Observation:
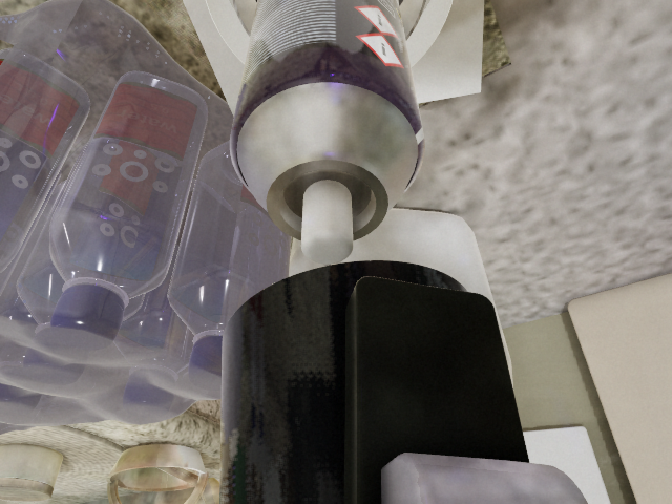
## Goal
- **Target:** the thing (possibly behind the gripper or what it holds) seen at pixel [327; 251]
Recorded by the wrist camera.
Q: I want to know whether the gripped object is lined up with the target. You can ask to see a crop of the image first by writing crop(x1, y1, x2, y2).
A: crop(210, 94, 620, 504)
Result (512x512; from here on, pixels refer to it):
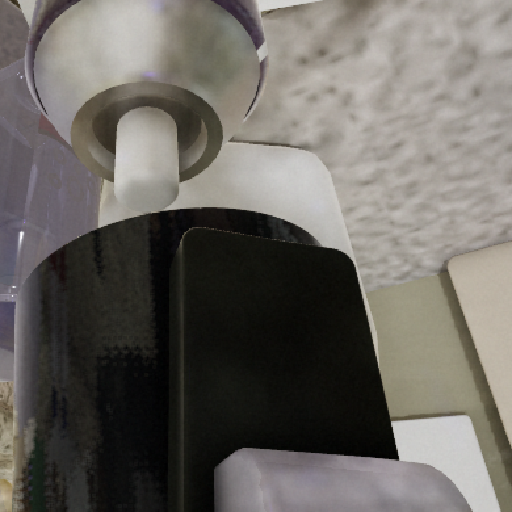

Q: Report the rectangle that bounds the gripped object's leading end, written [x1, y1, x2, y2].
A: [16, 207, 330, 372]

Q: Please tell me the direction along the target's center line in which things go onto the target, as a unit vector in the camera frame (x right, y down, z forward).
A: [-0.01, -0.78, 0.62]

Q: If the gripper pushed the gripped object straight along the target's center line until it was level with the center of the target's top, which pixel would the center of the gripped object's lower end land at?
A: (172, 208)

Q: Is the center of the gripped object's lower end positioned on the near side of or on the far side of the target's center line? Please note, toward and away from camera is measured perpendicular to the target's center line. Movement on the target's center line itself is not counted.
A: Far side

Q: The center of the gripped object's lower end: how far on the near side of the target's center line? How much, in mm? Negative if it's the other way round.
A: -4.0

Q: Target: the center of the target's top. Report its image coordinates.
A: (146, 195)

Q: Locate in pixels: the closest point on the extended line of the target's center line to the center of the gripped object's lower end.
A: (146, 293)

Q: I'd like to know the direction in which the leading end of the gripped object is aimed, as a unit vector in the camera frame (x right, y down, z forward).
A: [-0.12, -0.77, 0.63]

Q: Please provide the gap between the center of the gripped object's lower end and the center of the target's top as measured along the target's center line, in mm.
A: 20.2 mm

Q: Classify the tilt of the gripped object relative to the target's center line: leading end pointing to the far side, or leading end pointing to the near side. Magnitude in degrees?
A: Far side, 1°

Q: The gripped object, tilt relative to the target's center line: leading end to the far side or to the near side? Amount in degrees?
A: Far side, 1°

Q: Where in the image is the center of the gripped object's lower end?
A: (175, 305)

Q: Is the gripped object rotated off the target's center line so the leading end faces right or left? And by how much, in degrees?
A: Left, 7°

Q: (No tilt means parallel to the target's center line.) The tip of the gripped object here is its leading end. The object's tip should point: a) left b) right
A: b
